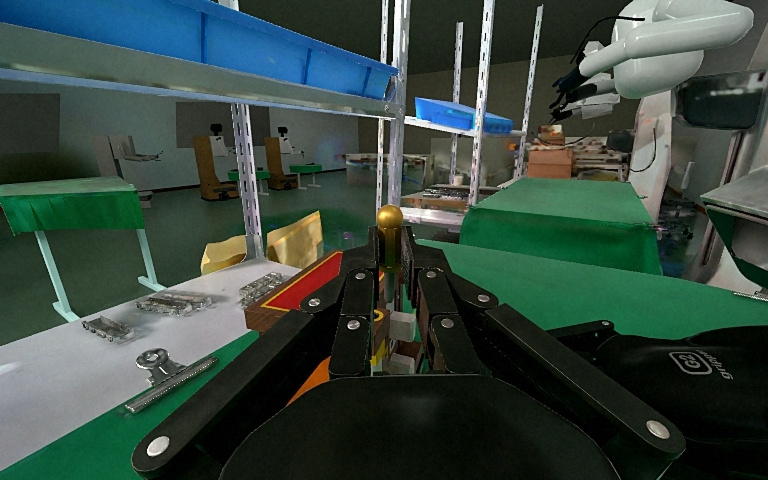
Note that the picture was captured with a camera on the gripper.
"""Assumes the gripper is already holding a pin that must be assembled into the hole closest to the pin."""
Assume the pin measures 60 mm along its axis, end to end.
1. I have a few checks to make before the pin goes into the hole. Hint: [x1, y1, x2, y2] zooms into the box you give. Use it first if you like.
[340, 230, 440, 330]
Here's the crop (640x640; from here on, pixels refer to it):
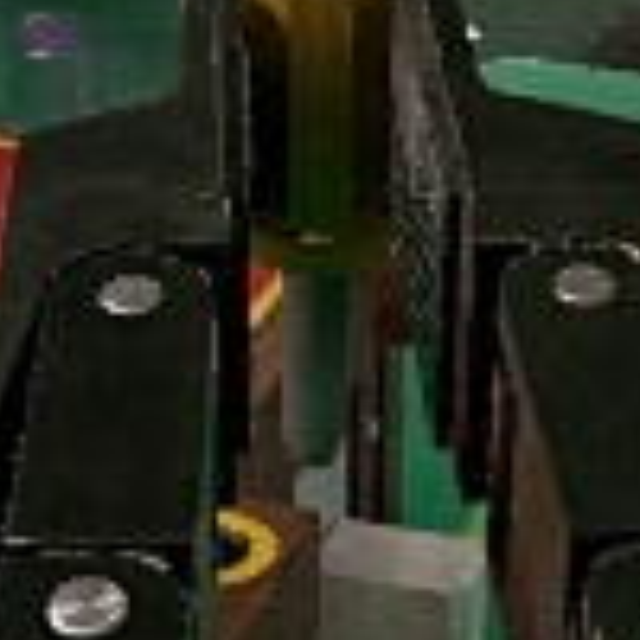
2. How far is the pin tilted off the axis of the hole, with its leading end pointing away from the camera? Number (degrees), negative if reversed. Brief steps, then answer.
If it were straight, the pin would be seen about 61° from end-on
It's seen about 52° from end-on
Its top leans 61 - 52 = 9° nearer to the camera, so its leading end points further from the camera
=> 9
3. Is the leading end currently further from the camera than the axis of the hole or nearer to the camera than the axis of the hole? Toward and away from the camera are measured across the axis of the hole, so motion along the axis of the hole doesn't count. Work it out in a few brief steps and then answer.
Leading end at (313, 456), hole at (209, 547)
Gap along the axis ≈ 11.6 mm
Pushed straight in, it lands at (313, 567)
Its miss has a component of 21.1 px nearer to the camera
Scale that way ≈ 5.69 px/mm
Offset = 21.1 / 5.69 = 3.7 mm
=> nearer
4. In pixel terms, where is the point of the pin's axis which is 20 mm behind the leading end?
(315, 272)
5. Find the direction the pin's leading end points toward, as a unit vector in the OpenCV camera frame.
[0.00, 0.89, 0.45]
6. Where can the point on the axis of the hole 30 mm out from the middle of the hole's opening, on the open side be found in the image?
(205, 256)
